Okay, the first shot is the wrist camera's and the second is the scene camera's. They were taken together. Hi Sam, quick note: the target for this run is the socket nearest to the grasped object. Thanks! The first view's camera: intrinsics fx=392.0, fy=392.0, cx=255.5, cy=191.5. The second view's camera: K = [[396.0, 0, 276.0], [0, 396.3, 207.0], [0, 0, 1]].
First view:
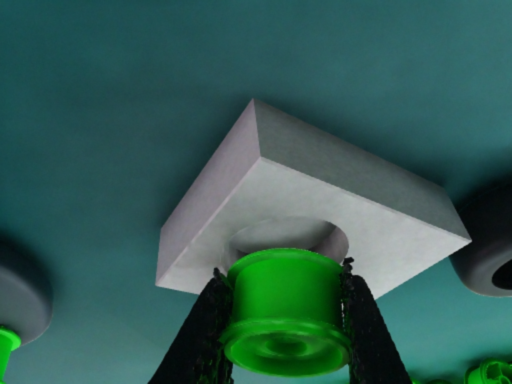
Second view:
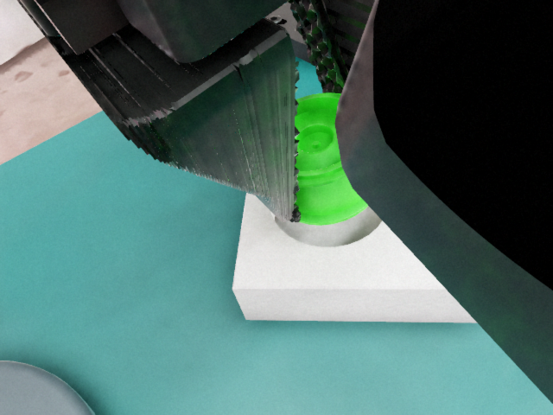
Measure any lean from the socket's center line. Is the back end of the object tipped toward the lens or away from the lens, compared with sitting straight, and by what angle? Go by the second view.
Toward the lens, 3°
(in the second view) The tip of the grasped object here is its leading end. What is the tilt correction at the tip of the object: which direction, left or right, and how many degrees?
Left, 8°
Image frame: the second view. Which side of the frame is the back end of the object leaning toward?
Left
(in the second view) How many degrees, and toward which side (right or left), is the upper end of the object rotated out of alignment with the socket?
8° to the left
